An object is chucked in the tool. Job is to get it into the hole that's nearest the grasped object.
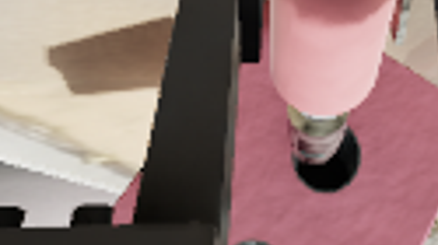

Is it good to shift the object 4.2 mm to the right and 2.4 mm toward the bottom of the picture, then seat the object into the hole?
No. Swing the object's rear end 7 deg toward the bottom of the picture, pivoting on its leading end. Then make that move, and guide it straight in.
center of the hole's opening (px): [326, 155]
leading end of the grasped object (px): [314, 138]
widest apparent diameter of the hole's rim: 70 px
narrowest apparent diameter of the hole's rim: 64 px
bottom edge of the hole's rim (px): [325, 191]
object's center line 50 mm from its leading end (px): [324, 61]
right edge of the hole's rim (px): [359, 155]
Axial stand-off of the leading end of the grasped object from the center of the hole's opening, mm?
Unclear when looking along the axis: probably 3 to 29 mm. A look from the side would settle it.
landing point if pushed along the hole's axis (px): [313, 146]
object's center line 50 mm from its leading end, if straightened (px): [322, 87]
